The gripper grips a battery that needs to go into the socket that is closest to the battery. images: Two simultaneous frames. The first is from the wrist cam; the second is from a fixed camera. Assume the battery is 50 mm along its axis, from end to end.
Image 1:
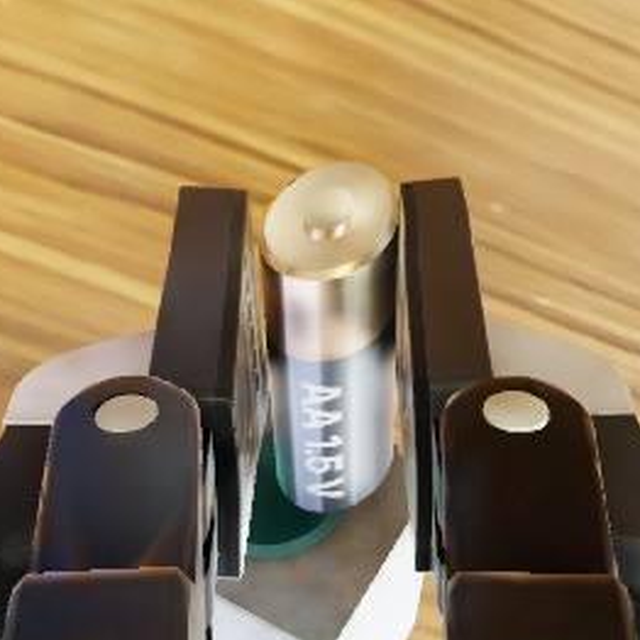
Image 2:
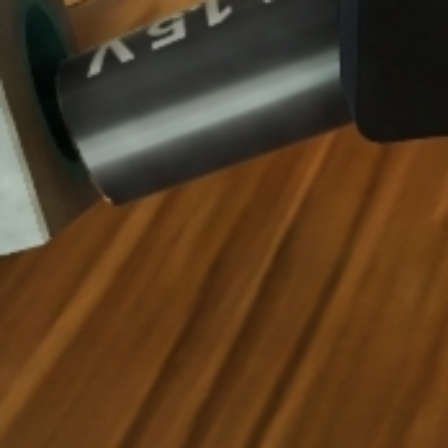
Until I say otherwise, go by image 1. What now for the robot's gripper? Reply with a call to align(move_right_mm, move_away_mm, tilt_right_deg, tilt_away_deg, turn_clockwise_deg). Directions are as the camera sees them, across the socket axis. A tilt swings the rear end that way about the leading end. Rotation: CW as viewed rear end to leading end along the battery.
align(-6.5, -2.9, 4, 4, 0)
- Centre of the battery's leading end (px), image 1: (334, 465)
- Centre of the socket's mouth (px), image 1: (279, 492)
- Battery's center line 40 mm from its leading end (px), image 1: (329, 268)
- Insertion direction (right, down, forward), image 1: [-0.04, 0.69, 0.72]
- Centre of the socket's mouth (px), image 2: (54, 82)
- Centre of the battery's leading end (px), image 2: (83, 134)
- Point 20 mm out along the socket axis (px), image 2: (250, 23)
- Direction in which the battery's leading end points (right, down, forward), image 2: [-0.87, 0.36, 0.34]
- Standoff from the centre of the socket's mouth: 2.6 mm
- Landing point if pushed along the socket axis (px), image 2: (58, 142)
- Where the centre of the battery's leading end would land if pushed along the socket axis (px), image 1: (333, 476)
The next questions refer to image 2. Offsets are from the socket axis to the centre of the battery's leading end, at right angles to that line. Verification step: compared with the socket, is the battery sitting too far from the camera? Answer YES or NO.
NO
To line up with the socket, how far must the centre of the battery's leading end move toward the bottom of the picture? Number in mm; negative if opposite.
-5.7
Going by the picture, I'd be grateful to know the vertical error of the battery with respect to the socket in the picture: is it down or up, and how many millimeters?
Down, 5.7 mm
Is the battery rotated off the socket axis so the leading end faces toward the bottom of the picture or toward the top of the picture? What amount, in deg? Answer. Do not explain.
Down, 5°
